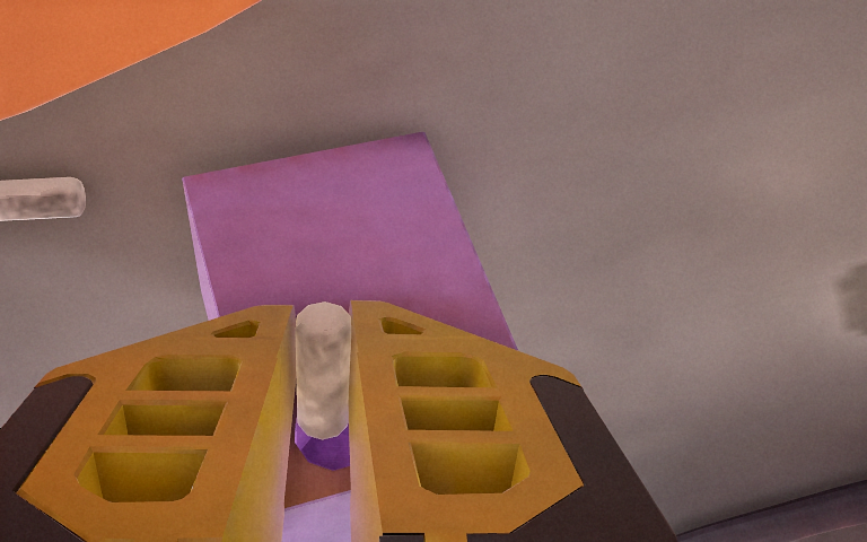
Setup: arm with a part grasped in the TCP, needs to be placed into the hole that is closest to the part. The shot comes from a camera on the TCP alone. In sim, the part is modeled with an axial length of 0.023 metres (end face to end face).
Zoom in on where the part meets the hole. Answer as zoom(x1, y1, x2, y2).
zoom(210, 290, 440, 520)
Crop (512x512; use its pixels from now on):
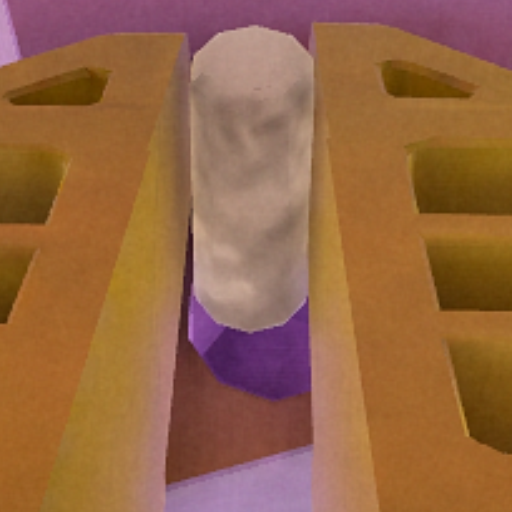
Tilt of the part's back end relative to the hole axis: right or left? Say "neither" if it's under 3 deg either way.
neither
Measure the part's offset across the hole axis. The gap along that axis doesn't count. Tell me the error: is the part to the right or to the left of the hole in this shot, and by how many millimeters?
To the left, 2 millimeters
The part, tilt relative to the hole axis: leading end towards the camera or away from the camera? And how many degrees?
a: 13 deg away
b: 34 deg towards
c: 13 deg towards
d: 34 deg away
c
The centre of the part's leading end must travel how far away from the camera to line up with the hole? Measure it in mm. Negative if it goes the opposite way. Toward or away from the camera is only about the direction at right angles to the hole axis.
0
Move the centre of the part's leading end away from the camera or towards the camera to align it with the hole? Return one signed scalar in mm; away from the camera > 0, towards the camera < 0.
0
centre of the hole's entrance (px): (276,313)
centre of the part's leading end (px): (252,294)
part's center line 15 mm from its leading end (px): (252,147)
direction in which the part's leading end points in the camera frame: [-0.08, 0.72, 0.69]
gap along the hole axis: 2 mm
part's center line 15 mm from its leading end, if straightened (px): (254,191)
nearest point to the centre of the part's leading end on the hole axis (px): (277,300)
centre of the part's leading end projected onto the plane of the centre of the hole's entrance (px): (251,308)
